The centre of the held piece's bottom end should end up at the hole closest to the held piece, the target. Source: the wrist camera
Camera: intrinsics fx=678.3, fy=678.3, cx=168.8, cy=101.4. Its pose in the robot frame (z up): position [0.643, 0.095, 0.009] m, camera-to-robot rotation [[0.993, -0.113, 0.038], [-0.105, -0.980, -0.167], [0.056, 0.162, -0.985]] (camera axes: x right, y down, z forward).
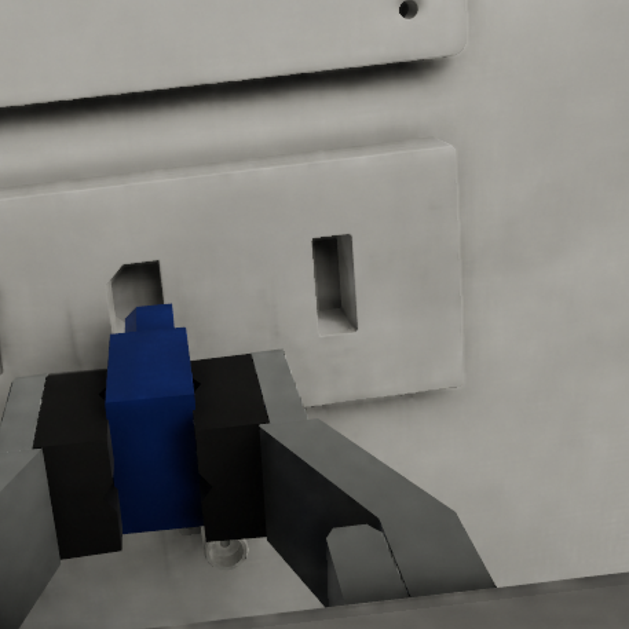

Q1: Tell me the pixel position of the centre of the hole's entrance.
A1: (137, 311)
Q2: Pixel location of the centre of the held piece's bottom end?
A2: (152, 348)
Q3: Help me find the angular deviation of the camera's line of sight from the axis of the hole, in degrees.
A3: 26.5°
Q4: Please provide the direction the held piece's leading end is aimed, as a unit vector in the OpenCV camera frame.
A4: [-0.05, -0.24, 0.97]
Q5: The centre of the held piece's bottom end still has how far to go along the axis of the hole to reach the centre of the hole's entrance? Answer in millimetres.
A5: 10 mm
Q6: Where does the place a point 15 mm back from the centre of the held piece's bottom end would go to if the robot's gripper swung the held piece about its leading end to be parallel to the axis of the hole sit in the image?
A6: (155, 400)
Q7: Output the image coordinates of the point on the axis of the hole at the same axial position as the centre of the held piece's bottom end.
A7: (137, 338)
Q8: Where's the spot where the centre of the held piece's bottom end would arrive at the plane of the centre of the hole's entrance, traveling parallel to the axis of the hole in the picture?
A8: (150, 320)
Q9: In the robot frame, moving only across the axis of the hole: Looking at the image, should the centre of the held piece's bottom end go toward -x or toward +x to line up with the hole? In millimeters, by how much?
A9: -x, 2 mm
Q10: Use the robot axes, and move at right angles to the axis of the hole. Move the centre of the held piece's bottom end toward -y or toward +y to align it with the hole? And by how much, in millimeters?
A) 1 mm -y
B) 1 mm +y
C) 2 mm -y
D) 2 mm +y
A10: D
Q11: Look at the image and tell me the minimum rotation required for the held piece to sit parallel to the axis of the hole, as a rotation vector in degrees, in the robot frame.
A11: [-4, 1, 0]
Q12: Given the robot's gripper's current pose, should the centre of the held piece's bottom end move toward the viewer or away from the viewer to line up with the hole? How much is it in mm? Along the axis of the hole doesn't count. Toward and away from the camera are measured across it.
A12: Toward, 2 mm
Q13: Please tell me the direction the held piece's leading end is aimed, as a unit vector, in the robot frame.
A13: [0.02, 0.07, -1.00]
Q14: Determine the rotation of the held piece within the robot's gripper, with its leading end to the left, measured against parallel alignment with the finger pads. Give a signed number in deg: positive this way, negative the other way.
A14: 0.0
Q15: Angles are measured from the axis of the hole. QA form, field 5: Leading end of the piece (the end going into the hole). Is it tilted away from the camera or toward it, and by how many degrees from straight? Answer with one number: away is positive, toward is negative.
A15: -4.2°
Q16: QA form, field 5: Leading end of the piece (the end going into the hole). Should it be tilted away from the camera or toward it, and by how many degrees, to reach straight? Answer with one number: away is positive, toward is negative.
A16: 4.2°
